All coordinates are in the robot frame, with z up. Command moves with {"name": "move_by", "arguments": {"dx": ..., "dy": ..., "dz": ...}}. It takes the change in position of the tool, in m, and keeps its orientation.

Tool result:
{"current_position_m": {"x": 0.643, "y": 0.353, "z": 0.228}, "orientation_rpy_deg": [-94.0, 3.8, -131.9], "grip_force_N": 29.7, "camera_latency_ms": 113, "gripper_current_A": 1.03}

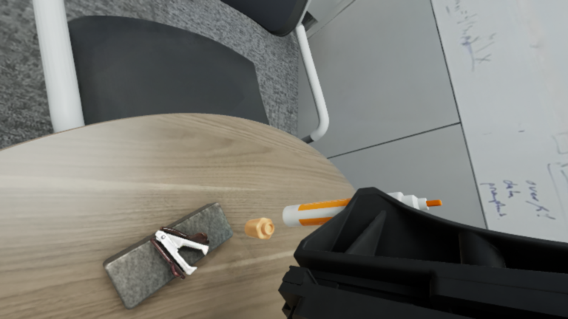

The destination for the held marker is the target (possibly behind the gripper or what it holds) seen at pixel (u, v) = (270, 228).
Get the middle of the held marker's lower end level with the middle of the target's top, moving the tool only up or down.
{"name": "move_by", "arguments": {"dx": 0.000, "dy": 0.000, "dz": -0.012}}

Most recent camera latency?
113 ms
